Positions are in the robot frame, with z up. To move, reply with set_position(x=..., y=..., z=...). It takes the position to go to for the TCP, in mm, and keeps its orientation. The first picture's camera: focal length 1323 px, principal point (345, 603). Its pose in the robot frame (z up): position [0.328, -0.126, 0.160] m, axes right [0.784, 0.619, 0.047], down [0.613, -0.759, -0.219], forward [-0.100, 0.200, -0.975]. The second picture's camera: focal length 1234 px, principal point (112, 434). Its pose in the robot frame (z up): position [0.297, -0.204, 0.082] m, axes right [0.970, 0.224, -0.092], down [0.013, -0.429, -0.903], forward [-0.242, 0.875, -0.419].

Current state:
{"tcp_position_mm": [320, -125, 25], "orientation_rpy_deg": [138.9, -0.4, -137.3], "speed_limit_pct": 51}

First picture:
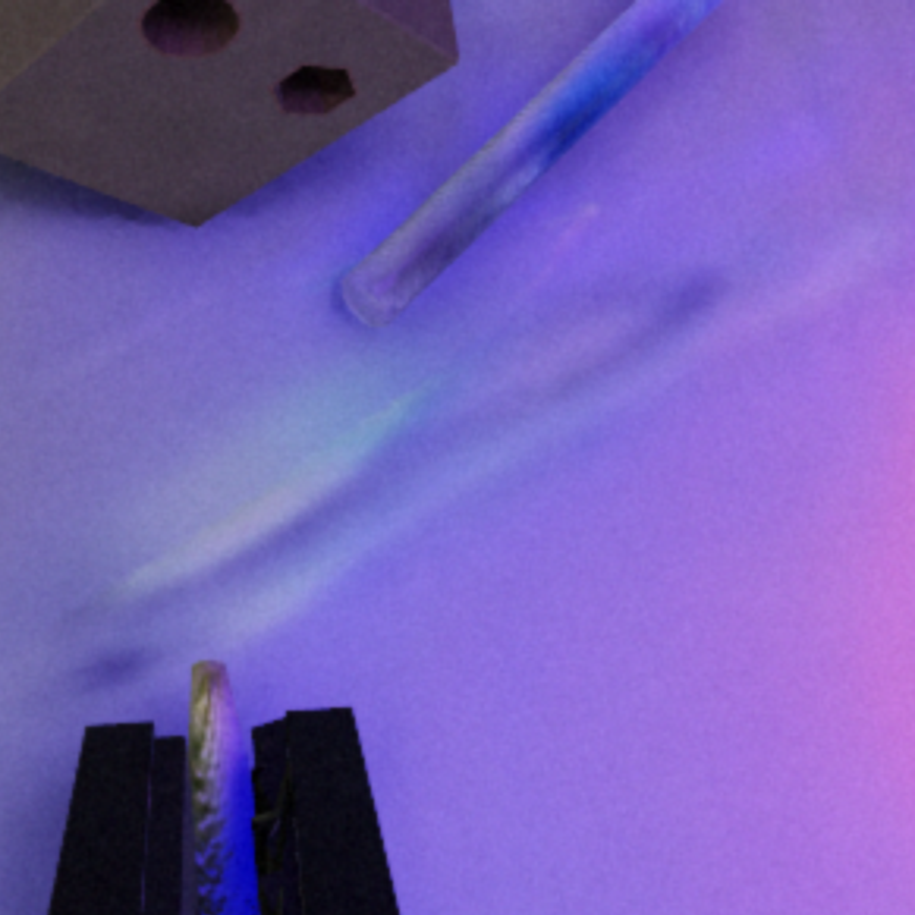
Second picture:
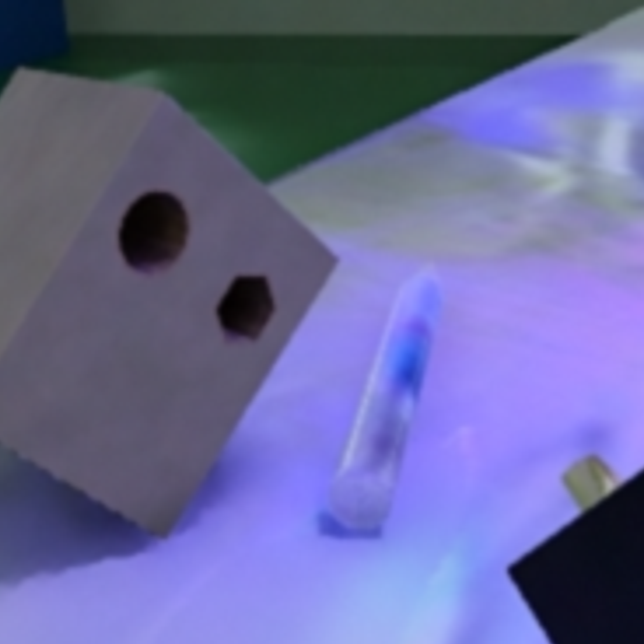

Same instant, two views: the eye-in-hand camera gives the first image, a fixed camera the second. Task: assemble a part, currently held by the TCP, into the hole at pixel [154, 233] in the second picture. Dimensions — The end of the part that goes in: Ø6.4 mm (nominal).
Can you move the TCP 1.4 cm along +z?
set_position(x=320, y=-125, z=39)

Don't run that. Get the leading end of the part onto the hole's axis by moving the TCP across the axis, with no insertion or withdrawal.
set_position(x=324, y=-121, z=30)
